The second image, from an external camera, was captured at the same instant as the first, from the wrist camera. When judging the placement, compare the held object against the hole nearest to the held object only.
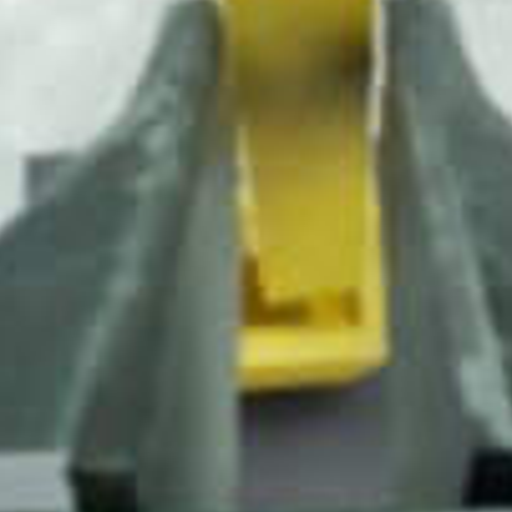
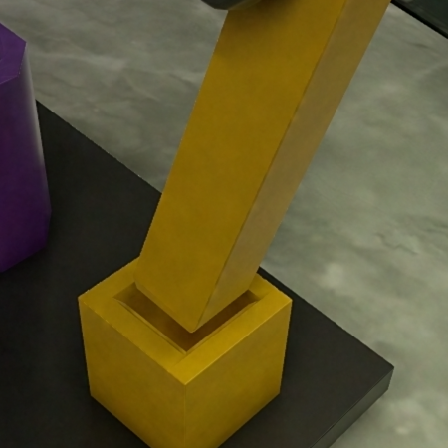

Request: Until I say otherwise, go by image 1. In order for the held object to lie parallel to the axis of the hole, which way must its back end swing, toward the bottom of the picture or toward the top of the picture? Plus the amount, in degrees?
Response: 9.2° down

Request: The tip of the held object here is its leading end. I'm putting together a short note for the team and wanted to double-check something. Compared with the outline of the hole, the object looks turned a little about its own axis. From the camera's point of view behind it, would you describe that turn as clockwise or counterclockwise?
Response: Counterclockwise

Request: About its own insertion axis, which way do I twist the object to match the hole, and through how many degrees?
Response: Clockwise, through 5.1 degrees.

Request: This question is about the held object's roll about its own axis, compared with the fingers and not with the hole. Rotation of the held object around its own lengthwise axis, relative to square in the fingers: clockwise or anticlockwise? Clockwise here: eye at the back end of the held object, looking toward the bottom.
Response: anticlockwise

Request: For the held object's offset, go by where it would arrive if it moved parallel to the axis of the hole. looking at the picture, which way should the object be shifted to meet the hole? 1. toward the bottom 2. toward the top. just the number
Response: 1

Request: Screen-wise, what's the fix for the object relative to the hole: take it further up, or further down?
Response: Take it further down on the screen.

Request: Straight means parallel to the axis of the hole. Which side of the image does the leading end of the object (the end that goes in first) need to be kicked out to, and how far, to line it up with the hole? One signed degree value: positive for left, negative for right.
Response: 11.1°

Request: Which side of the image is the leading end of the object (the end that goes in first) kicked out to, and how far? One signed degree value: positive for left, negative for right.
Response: -11.1°

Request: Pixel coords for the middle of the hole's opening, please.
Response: [292, 270]

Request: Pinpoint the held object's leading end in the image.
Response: [308, 254]

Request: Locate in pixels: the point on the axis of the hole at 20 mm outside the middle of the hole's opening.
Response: [318, 244]

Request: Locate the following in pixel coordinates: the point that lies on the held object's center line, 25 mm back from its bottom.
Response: [303, 186]

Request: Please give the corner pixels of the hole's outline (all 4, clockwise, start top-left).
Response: [227, 214], [346, 207], [358, 326], [237, 335]

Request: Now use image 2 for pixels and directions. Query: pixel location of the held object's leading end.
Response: [187, 293]

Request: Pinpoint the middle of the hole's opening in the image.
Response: [187, 298]

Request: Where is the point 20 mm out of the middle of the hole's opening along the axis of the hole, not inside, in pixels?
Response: [188, 218]

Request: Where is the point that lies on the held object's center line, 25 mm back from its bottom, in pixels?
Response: [230, 193]

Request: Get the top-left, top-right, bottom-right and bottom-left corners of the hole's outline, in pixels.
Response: [116, 297], [189, 247], [257, 298], [186, 353]

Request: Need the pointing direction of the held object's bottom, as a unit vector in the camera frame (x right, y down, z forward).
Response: [-0.43, 0.63, 0.65]

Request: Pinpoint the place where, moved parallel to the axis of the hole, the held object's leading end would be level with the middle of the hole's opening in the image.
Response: [187, 307]

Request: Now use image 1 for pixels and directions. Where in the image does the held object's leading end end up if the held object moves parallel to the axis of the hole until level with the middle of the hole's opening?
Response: [303, 259]

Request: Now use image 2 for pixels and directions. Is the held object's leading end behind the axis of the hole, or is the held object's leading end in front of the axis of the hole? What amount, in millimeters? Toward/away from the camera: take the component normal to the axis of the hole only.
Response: 2.2 mm in front
